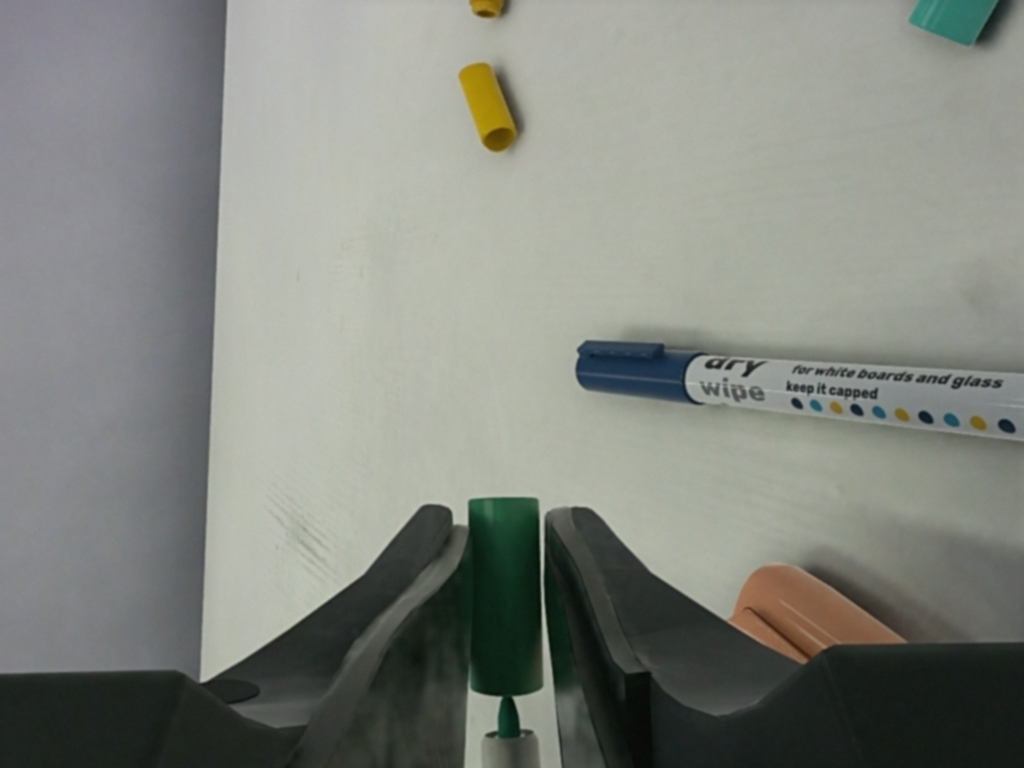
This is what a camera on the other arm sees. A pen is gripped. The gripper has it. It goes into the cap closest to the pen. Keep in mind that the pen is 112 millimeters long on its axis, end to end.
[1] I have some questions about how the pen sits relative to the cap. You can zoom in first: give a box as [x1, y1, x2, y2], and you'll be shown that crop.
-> [450, 668, 550, 768]
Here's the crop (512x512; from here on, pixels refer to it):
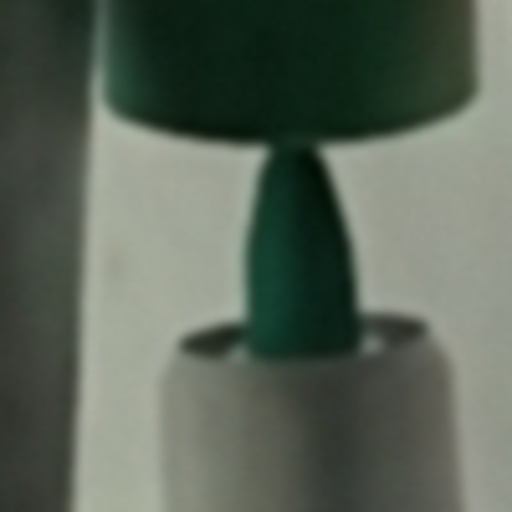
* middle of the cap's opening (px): (291, 112)
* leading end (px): (291, 133)
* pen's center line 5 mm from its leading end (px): (301, 299)
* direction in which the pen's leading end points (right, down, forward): [-0.06, -0.98, 0.20]
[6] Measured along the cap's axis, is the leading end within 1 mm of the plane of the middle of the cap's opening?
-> yes
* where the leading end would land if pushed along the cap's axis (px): (291, 111)
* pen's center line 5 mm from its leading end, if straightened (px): (294, 299)
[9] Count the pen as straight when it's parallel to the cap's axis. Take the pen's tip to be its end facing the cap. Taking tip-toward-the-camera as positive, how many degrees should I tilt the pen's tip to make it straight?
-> 2 degrees
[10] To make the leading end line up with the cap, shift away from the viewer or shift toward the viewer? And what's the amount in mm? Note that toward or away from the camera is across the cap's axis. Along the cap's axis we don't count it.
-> 0 mm
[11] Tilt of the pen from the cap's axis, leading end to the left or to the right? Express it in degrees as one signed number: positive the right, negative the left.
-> -3
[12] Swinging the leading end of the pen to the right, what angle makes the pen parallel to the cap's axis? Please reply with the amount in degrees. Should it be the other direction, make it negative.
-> 3
